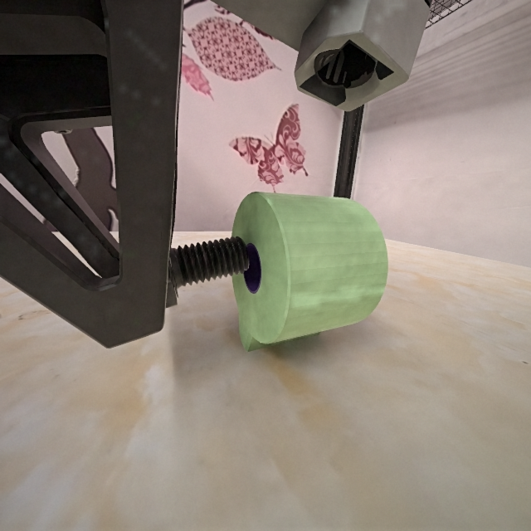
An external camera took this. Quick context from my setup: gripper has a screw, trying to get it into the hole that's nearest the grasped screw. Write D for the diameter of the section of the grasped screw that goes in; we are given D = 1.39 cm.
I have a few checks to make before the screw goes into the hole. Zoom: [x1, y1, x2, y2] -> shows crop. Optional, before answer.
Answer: [160, 180, 290, 310]
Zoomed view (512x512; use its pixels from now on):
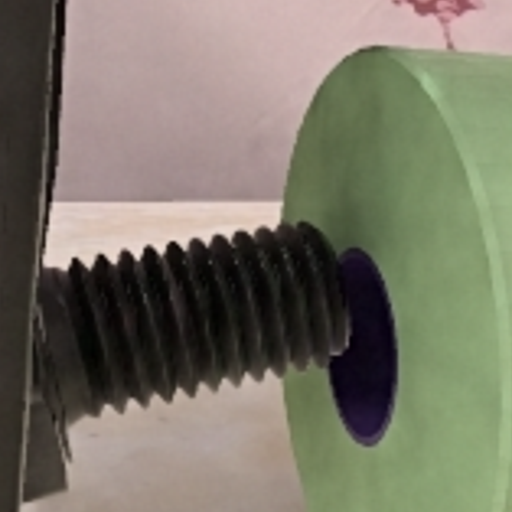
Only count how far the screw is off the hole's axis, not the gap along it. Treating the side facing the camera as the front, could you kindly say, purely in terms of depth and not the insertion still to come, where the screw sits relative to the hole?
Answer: Behind it
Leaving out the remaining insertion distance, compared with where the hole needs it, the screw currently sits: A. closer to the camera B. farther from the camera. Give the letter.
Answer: B
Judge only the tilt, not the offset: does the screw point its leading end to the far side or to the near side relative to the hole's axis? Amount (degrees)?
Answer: 3° to the near side
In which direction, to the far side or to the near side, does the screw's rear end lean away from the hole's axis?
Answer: Far side
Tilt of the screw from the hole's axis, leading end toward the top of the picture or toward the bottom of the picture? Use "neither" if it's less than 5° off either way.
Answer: Up
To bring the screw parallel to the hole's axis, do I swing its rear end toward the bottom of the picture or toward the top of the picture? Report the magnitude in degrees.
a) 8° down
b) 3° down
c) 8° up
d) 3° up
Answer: c
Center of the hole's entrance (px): [357, 347]
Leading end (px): [327, 288]
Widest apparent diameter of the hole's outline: 181 px
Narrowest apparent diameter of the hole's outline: 65 px
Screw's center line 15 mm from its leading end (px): [164, 320]
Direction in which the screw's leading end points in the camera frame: [0.91, -0.20, 0.36]
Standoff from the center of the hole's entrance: 1.4 mm
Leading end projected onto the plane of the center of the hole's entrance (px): [341, 287]
